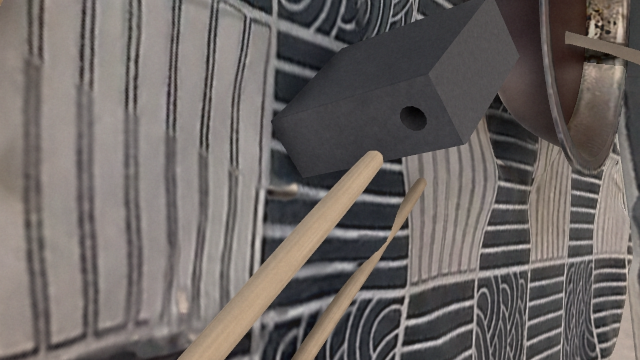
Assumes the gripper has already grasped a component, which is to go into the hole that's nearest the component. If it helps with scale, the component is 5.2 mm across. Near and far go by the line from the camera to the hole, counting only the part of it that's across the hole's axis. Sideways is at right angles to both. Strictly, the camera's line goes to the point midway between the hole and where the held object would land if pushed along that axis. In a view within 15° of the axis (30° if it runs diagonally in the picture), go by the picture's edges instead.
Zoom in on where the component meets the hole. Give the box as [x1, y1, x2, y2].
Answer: [270, 60, 500, 290]
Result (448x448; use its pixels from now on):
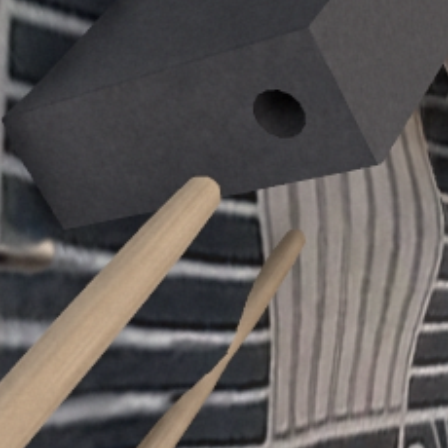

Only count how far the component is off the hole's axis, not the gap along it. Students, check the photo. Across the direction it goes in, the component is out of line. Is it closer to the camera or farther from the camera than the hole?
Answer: Closer

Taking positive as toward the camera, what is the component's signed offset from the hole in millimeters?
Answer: +3.4 mm

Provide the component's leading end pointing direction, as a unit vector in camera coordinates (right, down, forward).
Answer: [0.52, -0.56, 0.64]

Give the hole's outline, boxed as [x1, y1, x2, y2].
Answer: [253, 89, 305, 137]

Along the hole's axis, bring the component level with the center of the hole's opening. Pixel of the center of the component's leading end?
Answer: (283, 88)

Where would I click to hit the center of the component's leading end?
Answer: (208, 187)

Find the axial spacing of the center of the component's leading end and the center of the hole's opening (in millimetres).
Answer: 19.9 mm

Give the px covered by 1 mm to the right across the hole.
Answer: 8.7

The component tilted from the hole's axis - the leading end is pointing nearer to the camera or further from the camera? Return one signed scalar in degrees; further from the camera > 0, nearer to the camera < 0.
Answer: 0.1

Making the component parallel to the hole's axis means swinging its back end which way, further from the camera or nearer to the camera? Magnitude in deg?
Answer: Further, 0.1 deg

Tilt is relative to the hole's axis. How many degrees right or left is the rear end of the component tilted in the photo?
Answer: 2.8° left.
